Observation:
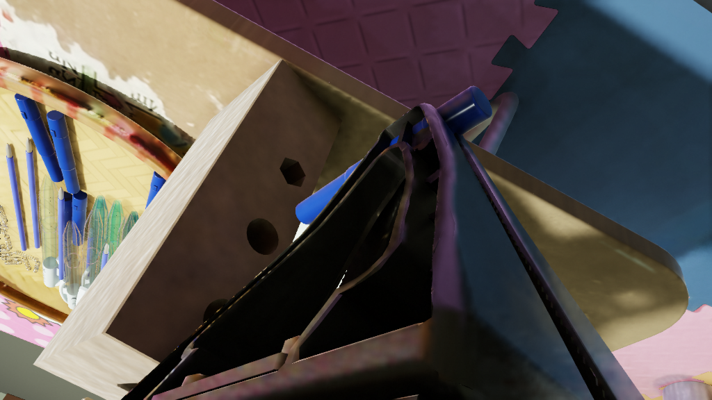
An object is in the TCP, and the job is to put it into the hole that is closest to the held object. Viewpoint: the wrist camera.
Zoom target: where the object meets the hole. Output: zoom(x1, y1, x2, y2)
zoom(180, 140, 360, 320)
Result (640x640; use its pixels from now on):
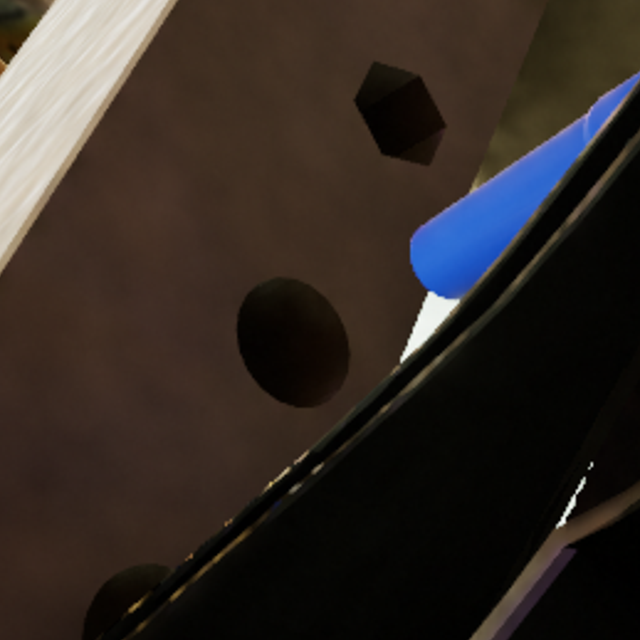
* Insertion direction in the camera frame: [-0.71, 0.35, 0.61]
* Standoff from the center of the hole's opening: 20.9 mm
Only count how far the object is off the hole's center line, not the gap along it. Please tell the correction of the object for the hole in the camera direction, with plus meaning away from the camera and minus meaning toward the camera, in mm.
+1.6 mm
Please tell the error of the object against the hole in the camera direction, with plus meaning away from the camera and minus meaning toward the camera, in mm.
-1.6 mm
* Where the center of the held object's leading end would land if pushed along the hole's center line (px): (279, 345)
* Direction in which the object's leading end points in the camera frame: [-0.68, 0.41, 0.61]
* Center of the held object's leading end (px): (441, 263)
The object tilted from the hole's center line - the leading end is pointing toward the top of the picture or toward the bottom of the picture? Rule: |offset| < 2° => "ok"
Down
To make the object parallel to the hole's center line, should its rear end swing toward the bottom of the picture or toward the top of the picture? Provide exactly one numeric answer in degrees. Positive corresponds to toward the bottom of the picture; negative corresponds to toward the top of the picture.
4
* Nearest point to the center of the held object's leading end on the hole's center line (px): (456, 260)
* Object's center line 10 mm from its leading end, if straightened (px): (530, 218)
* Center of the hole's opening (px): (294, 341)
